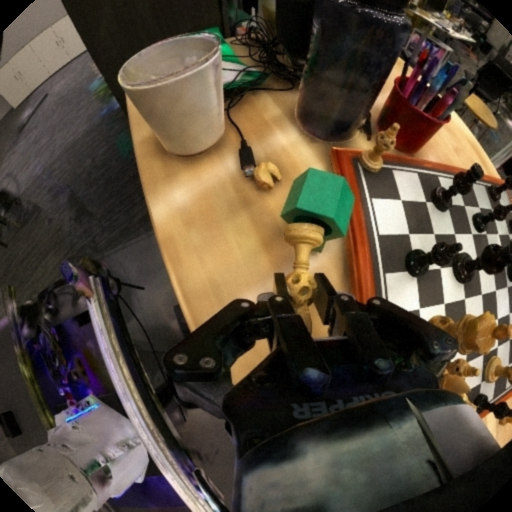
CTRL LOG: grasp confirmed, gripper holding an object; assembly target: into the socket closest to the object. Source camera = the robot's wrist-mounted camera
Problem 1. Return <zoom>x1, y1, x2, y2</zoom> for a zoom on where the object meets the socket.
<zoom>240, 170, 410, 340</zoom>
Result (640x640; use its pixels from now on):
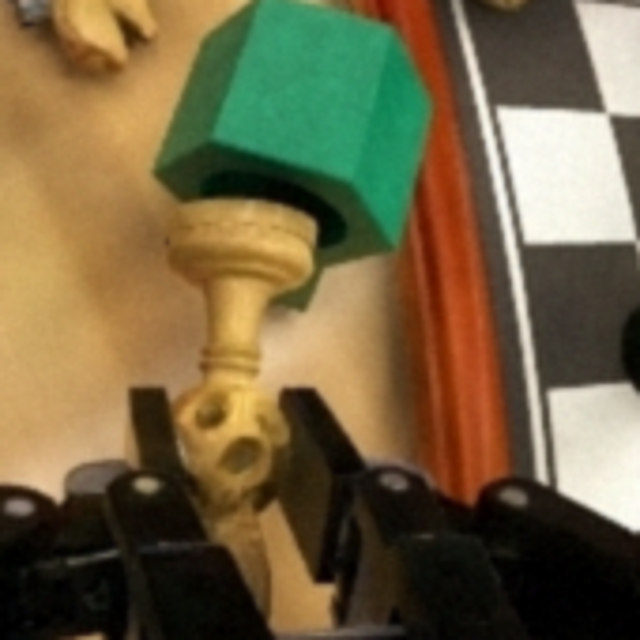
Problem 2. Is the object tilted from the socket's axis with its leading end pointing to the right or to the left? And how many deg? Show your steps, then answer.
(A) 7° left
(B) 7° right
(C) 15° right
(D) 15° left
Leading end at (240,226)
50 mm back along its center line: (222,479)
If it were straight, that would be at (155,463)
The difference has a component of 69.4 px to the right
At about 5.31 px/mm, that's 69.4 / 5.31 = 13.1 mm
Its rear end leans asin(13.1 / 50) = 15° that way, so its leading end points to the left
So: D
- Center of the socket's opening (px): (272,211)
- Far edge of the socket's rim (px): (262,238)
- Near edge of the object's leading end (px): (249,199)
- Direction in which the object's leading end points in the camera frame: [0.11, -0.97, 0.20]
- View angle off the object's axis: 71°
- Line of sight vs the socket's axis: 67°
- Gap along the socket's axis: 5.1 mm
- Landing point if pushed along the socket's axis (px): (247,203)
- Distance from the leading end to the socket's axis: 5.3 mm
